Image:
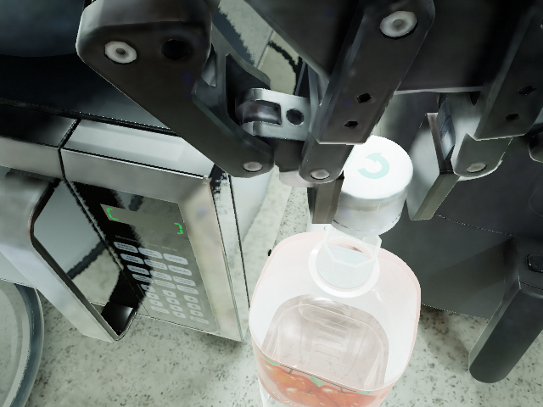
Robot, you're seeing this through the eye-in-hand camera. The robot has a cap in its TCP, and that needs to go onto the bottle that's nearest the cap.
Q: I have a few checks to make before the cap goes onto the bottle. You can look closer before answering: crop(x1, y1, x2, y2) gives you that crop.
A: crop(280, 110, 460, 290)
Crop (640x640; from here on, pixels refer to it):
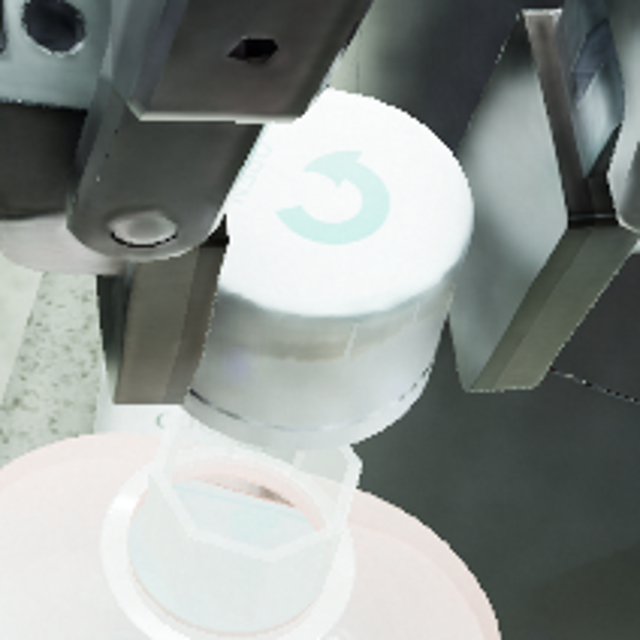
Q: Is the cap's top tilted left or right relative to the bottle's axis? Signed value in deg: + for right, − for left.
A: -1
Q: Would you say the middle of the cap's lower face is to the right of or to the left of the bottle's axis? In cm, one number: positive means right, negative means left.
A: 0.0
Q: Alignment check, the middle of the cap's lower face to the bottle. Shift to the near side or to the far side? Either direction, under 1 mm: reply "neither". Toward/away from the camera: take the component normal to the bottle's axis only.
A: near side
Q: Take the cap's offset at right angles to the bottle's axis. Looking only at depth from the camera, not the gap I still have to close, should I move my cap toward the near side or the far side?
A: Toward the near side.
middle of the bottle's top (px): (256, 468)
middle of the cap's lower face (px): (285, 332)
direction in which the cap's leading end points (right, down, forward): [0.04, 0.58, 0.82]
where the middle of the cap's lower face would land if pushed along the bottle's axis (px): (256, 456)
